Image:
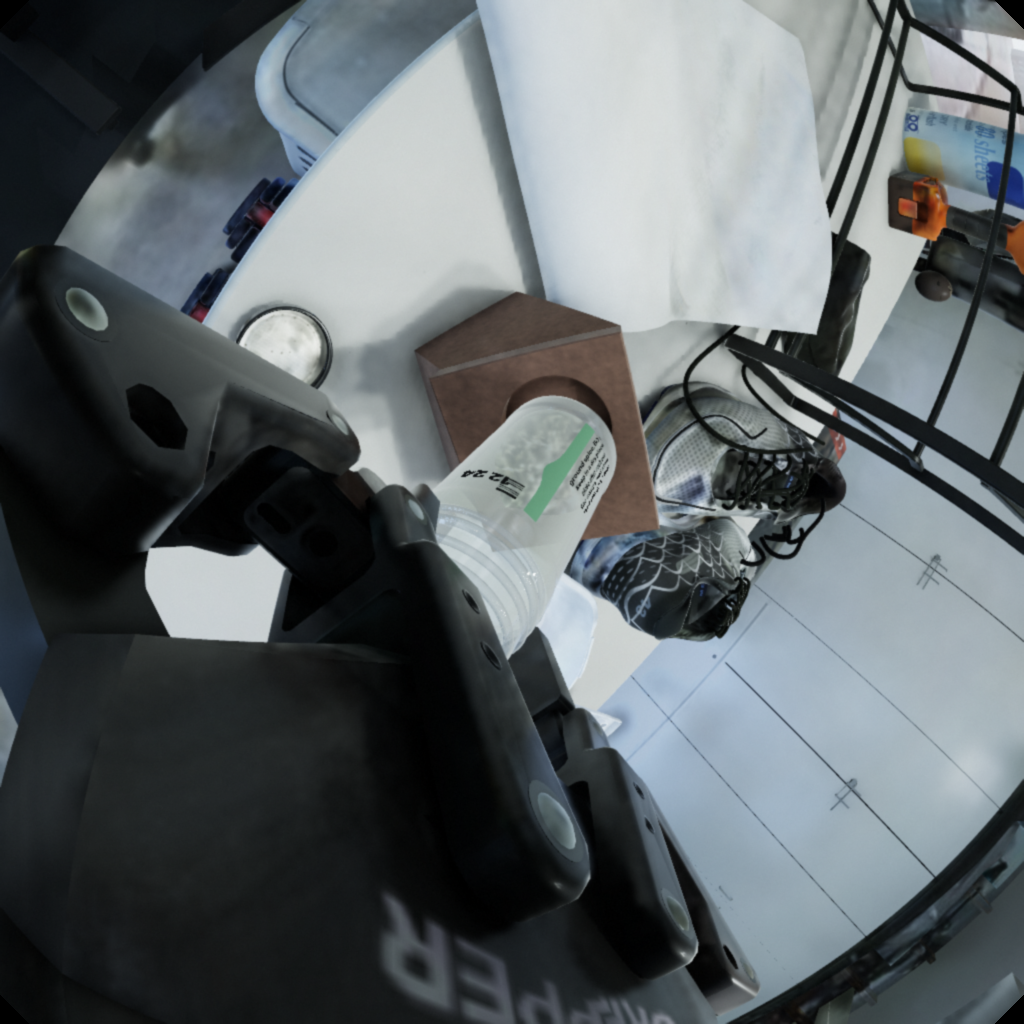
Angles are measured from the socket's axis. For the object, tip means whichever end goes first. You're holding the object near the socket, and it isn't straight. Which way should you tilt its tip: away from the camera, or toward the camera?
away

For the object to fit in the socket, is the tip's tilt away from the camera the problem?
No

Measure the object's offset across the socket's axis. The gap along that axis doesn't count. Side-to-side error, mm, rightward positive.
4.2 mm

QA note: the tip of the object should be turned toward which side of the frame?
Left

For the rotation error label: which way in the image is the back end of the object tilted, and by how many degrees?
Left, 11°
